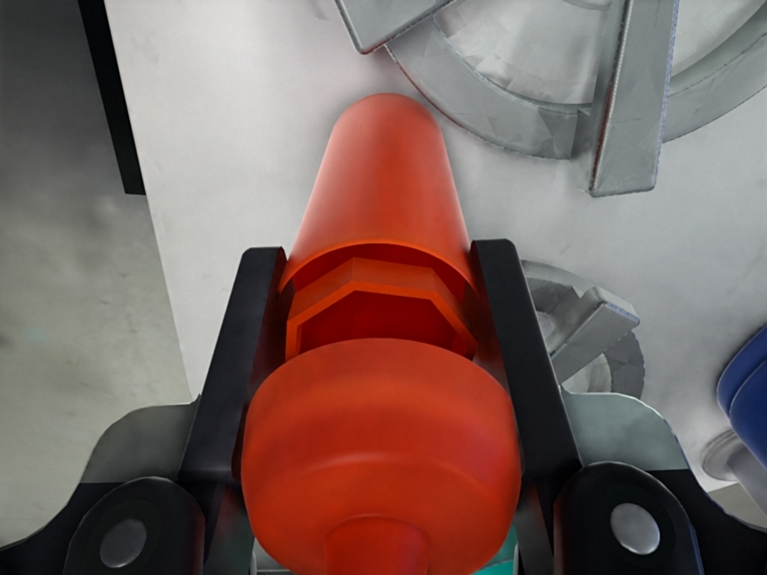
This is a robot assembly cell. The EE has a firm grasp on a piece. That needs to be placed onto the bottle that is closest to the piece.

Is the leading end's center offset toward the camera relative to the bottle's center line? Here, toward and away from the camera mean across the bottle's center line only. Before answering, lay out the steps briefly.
Leading end at (382, 438), bottle at (379, 362)
Gap along the axis ≈ 10.8 mm
Pushed straight on, it lands at (381, 379)
Its miss has a component of 17.3 px away from the camera
Scale that way ≈ 4.85 px/mm
Offset = 17.3 / 4.85 = 3.6 mm
So: no

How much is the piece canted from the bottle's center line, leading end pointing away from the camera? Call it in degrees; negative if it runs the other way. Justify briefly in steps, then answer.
If it were straight, the piece would be seen about 52° from end-on
It's seen about 51° from end-on
Its tail end leans 52 - 51 = 1° toward the camera, so its leading end points away from the camera
So: 1

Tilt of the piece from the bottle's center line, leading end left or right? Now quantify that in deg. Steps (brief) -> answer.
Leading end at (382, 438)
10 mm back along its center line: (381, 511)
If it were straight, that would be at (383, 512)
The difference has a component of 2.1 px left
At about 8.8 px/mm, that's 2.1 / 8.8 = 0.2 mm
Its tail end leans asin(0.2 / 10) = 1° that way, so its leading end points right
So: right, 1 degree

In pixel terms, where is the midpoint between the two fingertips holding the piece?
(380, 278)

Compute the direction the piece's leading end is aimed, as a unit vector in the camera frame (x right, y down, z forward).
[0.01, -0.53, 0.85]

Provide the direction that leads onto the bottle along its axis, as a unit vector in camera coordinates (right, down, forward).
[-0.01, -0.55, 0.83]

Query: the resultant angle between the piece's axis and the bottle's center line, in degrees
2 degrees
